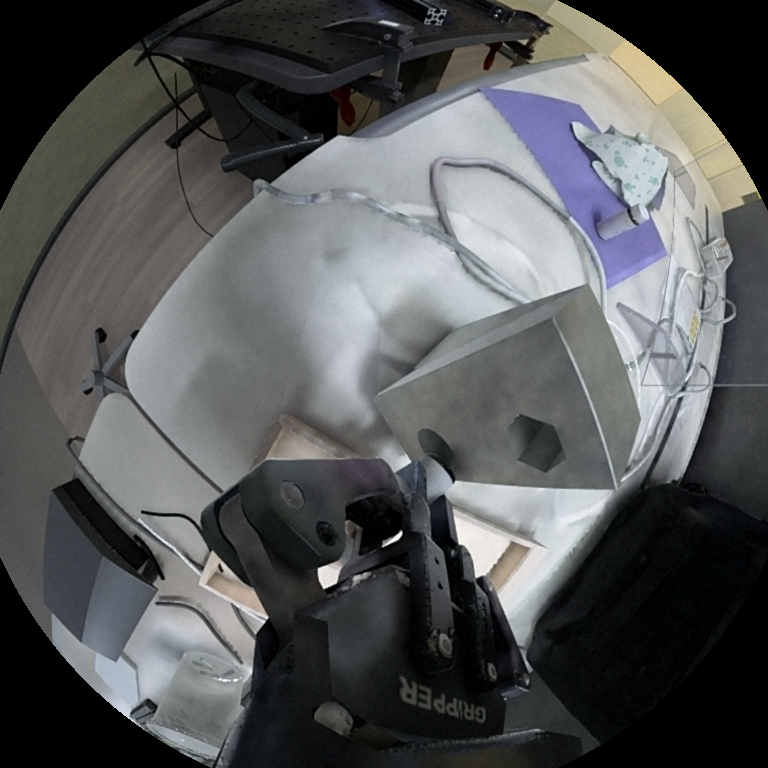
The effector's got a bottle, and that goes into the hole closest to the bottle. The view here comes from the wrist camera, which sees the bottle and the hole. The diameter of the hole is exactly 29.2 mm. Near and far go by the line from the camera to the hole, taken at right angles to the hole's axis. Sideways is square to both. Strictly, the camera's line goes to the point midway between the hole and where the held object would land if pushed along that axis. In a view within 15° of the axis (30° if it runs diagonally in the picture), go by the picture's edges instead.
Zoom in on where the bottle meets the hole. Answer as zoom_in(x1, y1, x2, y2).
zoom_in(290, 380, 520, 610)
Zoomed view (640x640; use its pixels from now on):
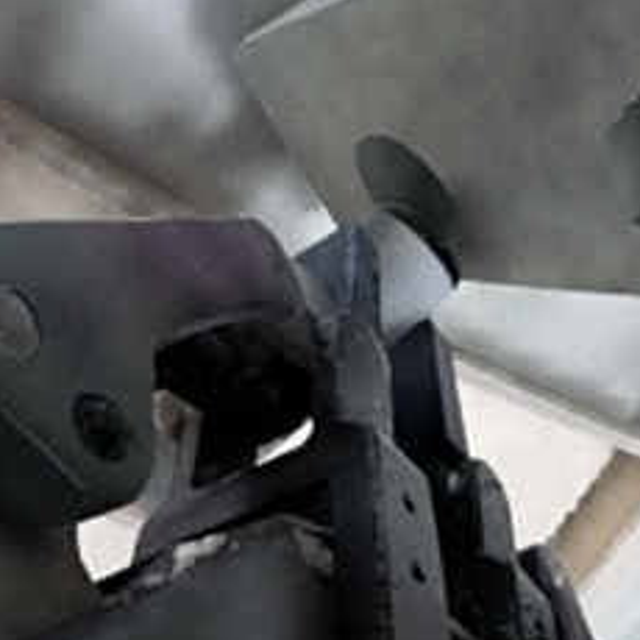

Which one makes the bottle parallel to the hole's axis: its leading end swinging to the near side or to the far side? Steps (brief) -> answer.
If it were straight, the bottle would be seen about 64° from end-on
It's seen about 74° from end-on
Its rear end leans 74 - 64 = 10° to the far side, so its leading end points to the near side
Answer: far side

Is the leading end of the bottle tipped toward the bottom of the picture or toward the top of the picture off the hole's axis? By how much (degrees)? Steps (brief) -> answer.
Leading end at (424, 241)
50 mm back along its center line: (237, 404)
If it were straight, that would be at (236, 398)
The difference has a component of 6.6 px toward the bottom of the picture
At about 5.21 px/mm, that's 6.6 / 5.21 = 1.3 mm
Its rear end leans asin(1.3 / 50) = 1° that way, so its leading end points toward the top of the picture
Answer: up, 1 degree

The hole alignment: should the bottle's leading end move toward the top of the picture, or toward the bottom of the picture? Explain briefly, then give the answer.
Leading end at (424, 241), hole at (405, 193)
Gap along the axis ≈ 3.3 mm
Pushed straight in, it lands at (434, 231)
Its miss has a component of 47.5 px toward the bottom of the picture
Scale that way ≈ 4.76 px/mm
Offset = 47.5 / 4.76 = 10.0 mm
Answer: up

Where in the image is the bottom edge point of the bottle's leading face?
(461, 281)

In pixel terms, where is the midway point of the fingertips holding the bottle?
(358, 309)

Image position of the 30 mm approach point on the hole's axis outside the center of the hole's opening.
(298, 282)

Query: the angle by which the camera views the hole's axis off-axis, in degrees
63 degrees

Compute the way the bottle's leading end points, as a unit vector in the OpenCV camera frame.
[0.76, -0.57, 0.31]
